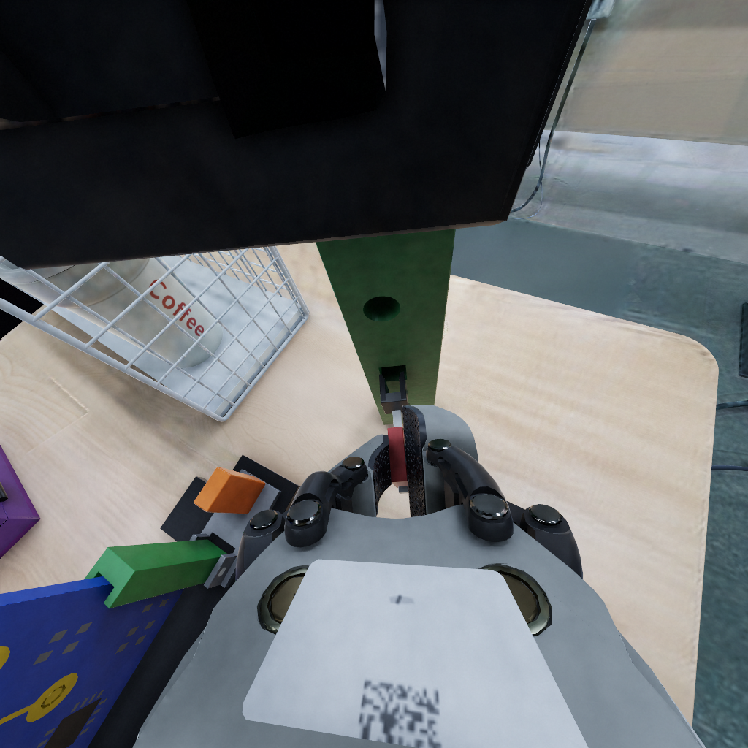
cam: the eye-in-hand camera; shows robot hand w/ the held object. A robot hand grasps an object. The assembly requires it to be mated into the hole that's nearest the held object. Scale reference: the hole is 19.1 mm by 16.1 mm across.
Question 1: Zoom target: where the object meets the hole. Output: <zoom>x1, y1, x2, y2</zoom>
<zoom>310, 320, 460, 470</zoom>
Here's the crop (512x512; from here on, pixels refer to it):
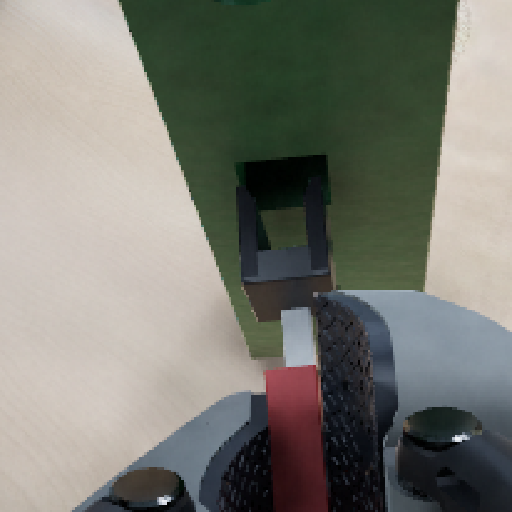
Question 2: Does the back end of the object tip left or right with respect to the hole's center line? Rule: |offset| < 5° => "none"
none
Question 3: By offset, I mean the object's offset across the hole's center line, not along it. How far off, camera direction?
3.6 mm too far from the camera.
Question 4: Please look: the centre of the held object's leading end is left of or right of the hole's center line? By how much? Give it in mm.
0.3 mm left
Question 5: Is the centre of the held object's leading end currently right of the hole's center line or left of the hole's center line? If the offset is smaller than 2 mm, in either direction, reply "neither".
neither
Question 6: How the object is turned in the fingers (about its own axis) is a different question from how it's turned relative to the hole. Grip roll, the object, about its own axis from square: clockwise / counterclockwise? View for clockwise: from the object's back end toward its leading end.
Counterclockwise
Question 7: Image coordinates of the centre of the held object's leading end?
(284, 203)
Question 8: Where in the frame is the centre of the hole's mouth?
(284, 184)
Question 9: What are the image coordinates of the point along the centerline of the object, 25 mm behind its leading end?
(294, 333)
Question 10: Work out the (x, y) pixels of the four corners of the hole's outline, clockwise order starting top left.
(233, 163), (326, 153), (331, 204), (246, 212)
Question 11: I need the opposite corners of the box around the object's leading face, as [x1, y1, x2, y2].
[235, 174, 329, 230]
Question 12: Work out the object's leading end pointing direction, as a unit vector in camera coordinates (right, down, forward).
[-0.04, -0.87, 0.49]
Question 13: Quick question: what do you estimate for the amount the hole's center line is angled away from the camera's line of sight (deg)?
62
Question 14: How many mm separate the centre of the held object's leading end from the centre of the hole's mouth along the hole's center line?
2.0 mm
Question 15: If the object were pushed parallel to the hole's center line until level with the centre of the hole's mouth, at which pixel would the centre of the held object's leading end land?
(283, 193)
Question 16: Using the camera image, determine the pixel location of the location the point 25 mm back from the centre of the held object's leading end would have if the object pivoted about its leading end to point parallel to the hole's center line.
(294, 334)
